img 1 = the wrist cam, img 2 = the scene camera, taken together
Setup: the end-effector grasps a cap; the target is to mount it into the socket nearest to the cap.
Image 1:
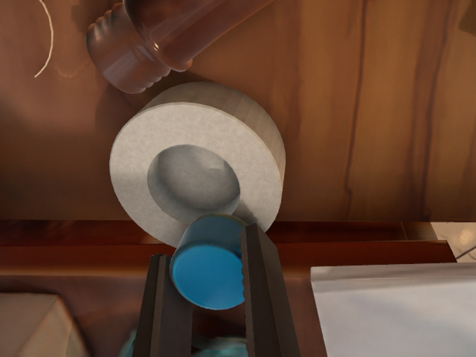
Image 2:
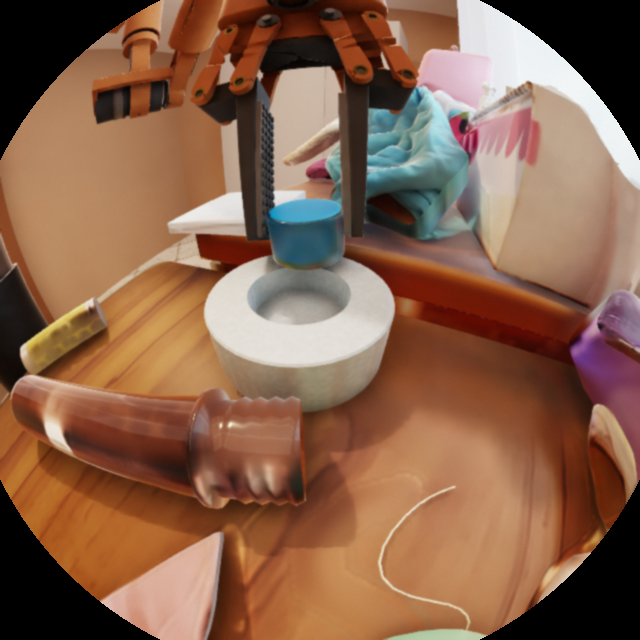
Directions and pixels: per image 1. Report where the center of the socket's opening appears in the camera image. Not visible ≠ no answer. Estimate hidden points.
[192, 187]
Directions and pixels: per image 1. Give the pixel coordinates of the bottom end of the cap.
[221, 245]
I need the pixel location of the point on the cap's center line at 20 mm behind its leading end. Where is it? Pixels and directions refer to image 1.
[210, 277]
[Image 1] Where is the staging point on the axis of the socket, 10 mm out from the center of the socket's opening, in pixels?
[185, 202]
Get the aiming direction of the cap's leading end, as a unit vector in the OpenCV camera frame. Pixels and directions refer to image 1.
[0.15, -0.42, 0.90]
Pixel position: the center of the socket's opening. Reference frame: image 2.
[298, 290]
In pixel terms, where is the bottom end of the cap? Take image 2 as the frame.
[308, 251]
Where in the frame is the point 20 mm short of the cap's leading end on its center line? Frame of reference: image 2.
[305, 210]
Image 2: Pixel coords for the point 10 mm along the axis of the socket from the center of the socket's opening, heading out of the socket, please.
[297, 266]
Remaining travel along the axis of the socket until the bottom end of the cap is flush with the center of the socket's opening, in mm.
3 mm
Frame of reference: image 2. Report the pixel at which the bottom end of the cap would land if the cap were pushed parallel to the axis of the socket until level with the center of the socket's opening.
[308, 257]
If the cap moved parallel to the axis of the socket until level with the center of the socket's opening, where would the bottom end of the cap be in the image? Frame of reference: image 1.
[222, 241]
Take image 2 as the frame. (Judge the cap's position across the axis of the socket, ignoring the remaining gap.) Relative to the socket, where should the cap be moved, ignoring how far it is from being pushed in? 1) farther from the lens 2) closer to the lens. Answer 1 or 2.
2
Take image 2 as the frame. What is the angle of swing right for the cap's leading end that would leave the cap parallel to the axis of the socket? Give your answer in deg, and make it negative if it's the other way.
-4
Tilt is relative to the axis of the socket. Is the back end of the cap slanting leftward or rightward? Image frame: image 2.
It slants leftward.
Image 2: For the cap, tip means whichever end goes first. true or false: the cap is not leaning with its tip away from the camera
false
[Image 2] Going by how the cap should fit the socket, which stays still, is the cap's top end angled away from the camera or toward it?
The top end is angled 5 degrees toward the camera.
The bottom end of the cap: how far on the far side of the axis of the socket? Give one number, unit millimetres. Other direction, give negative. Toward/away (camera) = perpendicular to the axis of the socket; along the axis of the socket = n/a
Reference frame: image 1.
20
